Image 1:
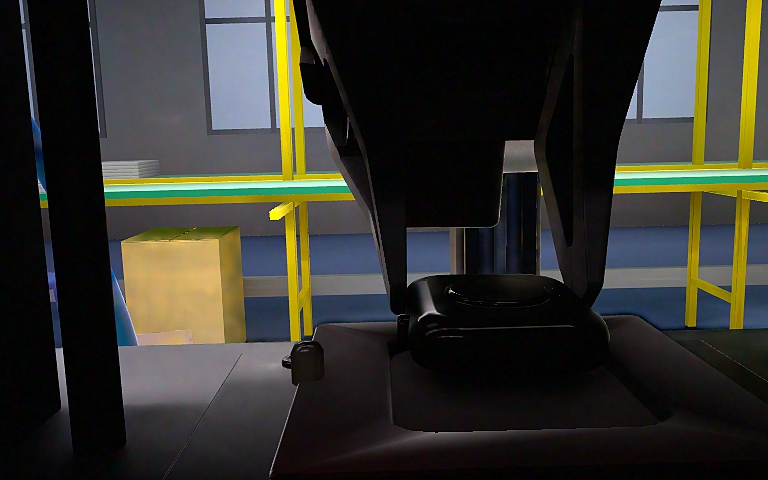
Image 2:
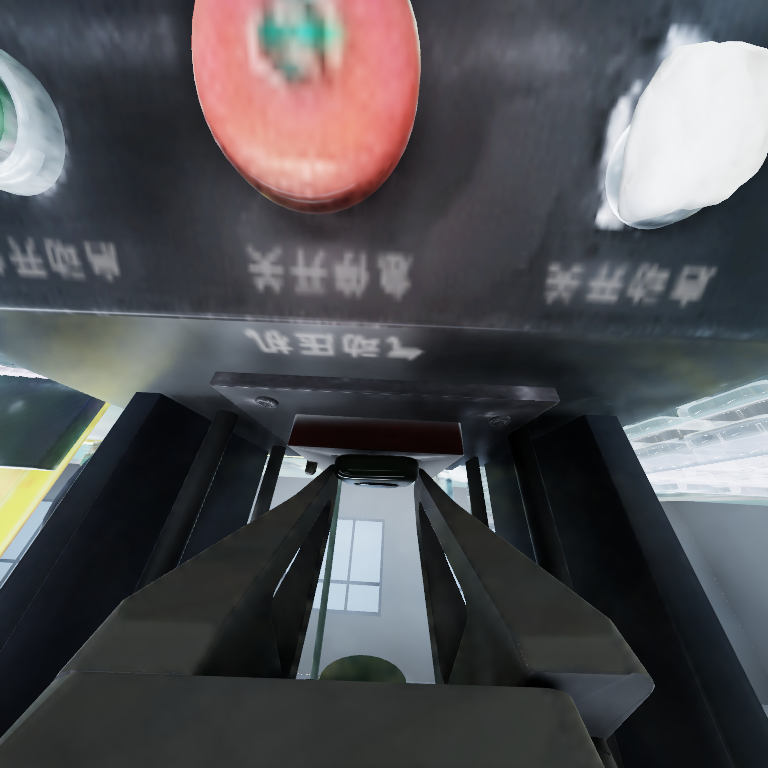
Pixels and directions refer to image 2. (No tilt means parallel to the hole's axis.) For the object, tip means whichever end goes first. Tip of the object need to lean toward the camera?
No
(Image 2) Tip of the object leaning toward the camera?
Yes
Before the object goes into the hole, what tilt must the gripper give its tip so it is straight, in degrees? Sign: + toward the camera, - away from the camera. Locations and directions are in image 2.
-2°
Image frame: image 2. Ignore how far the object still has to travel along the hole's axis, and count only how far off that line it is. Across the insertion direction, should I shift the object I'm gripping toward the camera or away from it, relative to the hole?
I should shift it away from the camera.
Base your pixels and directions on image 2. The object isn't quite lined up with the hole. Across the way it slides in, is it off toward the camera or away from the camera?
toward
